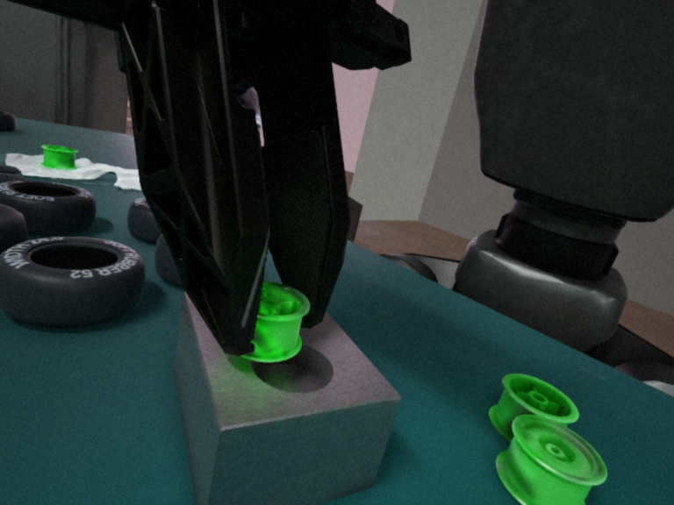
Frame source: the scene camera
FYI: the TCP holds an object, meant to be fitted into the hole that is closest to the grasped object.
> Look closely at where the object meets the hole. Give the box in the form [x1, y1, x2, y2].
[120, 210, 390, 480]
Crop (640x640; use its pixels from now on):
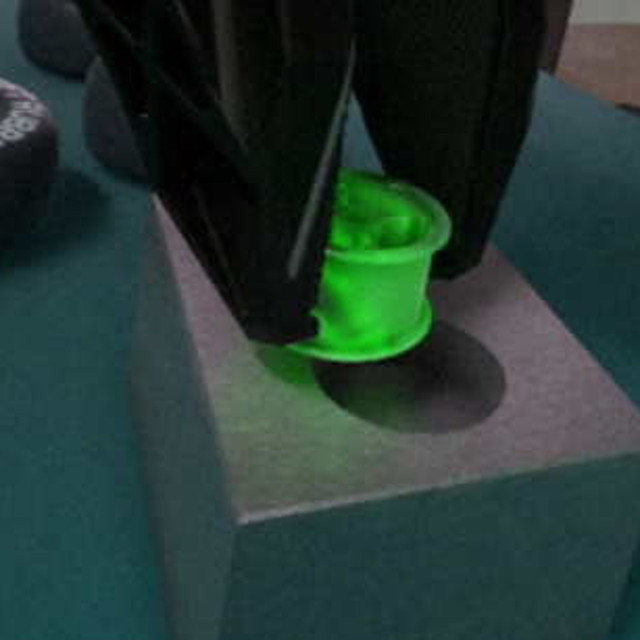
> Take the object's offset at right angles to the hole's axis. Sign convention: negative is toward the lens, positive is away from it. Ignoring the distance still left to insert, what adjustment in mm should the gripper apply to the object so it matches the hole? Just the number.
-4
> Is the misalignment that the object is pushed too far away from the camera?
Yes
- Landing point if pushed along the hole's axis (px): (336, 332)
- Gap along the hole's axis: 3 mm
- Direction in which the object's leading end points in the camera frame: [-0.22, 0.92, 0.32]
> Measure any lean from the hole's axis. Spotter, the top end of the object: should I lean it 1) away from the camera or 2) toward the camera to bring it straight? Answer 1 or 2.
1
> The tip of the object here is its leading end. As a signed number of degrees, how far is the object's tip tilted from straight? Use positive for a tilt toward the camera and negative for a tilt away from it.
-2°
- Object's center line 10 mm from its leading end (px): (355, 228)
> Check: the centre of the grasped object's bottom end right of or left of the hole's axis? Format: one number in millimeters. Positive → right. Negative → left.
-9
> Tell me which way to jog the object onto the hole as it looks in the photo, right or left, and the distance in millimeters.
Right, 9 millimeters
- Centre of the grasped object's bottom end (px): (341, 306)
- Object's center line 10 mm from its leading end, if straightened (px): (356, 227)
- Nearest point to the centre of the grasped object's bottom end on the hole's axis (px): (416, 341)
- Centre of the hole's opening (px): (410, 367)
